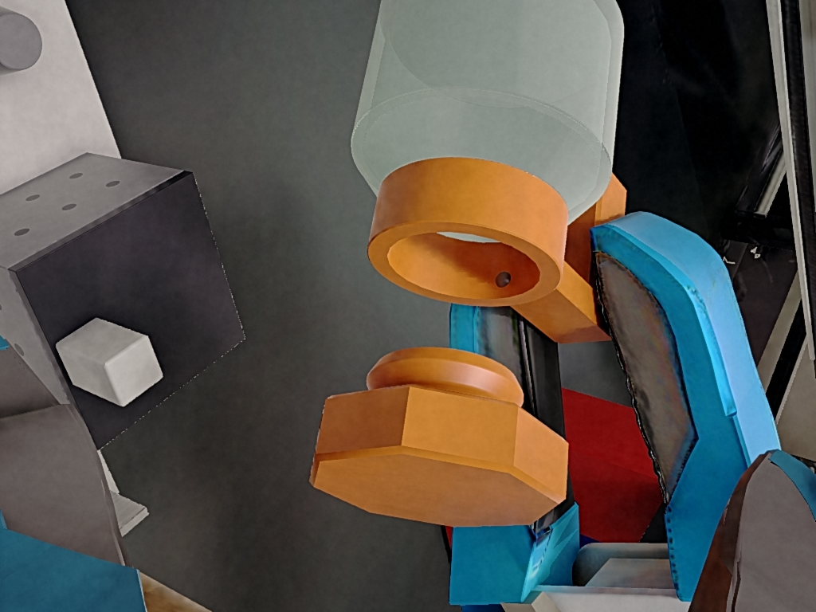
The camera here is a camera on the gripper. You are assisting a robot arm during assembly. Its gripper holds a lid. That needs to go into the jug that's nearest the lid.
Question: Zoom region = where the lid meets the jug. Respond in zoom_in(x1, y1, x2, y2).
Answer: zoom_in(180, 160, 600, 580)
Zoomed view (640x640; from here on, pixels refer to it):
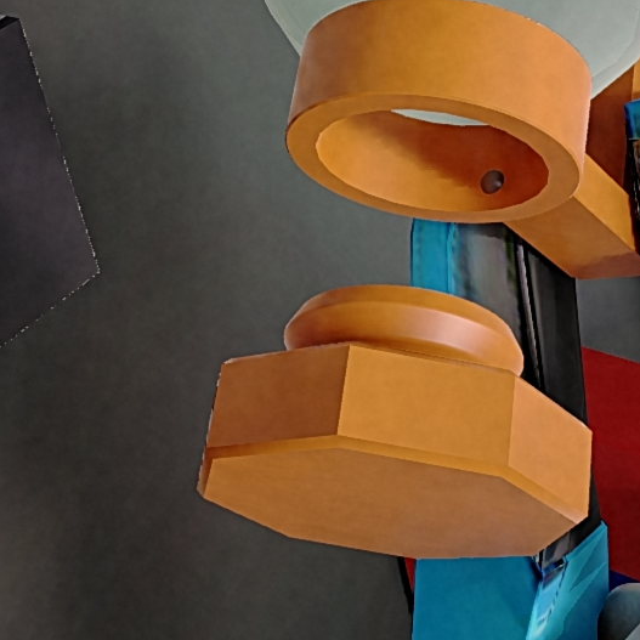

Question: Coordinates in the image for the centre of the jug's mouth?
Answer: (431, 164)

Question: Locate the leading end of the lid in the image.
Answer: (405, 331)

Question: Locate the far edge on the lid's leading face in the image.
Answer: (399, 371)

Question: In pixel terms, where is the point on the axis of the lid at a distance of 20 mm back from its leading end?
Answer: (386, 485)

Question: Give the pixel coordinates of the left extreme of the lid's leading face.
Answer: (292, 316)

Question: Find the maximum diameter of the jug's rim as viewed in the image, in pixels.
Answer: 234 px

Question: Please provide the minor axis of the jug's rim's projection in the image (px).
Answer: 97 px

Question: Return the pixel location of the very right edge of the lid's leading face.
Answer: (519, 346)

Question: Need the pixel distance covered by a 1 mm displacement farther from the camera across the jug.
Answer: 3.1

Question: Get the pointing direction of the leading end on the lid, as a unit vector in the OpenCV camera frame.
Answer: [0.13, -0.88, 0.45]

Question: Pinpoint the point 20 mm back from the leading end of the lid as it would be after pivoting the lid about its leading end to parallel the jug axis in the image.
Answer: (381, 488)

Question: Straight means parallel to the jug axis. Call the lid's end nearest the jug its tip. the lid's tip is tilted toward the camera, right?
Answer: no

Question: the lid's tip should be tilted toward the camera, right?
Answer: yes

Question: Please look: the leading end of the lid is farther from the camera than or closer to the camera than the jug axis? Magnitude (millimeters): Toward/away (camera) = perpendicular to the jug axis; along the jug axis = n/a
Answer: Closer, 2.0 mm

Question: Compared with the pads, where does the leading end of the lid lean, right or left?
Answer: Right

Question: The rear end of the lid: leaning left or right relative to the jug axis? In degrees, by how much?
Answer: Right, 2°

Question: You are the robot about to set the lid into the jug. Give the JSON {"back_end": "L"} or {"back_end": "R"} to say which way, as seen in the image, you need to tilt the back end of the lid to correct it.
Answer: {"back_end": "L"}

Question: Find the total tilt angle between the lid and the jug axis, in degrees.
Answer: 6°
